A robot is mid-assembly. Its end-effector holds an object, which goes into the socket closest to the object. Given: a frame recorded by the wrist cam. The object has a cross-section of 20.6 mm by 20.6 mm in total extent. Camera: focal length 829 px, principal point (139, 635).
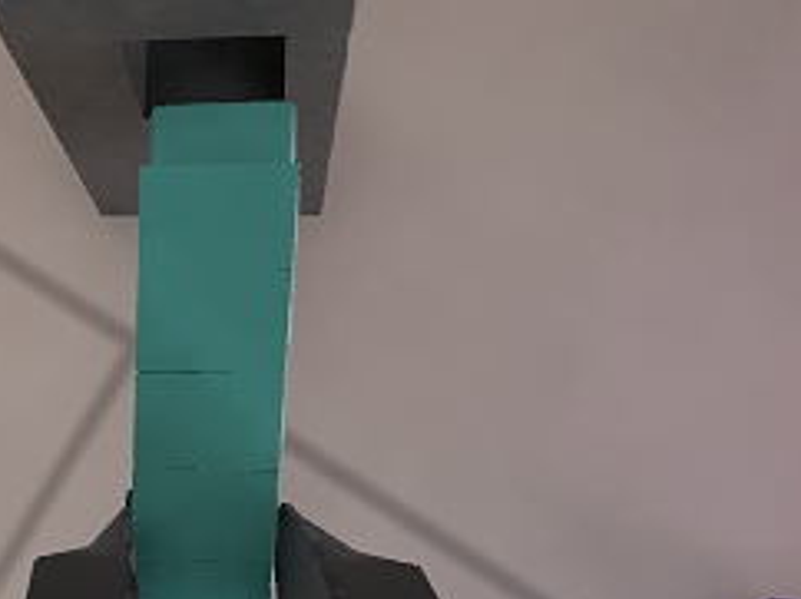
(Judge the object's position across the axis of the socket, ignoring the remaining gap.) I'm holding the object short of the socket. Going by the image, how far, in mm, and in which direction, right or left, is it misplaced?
3.3 mm, right
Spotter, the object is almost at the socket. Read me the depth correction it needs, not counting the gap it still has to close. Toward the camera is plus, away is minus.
-8.9 mm
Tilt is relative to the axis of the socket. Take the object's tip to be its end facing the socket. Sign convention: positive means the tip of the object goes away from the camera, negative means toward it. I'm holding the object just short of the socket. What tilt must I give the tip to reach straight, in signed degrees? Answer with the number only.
5
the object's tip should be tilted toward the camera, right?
no
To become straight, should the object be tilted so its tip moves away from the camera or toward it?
It should be tilted so its tip moves away from the camera.
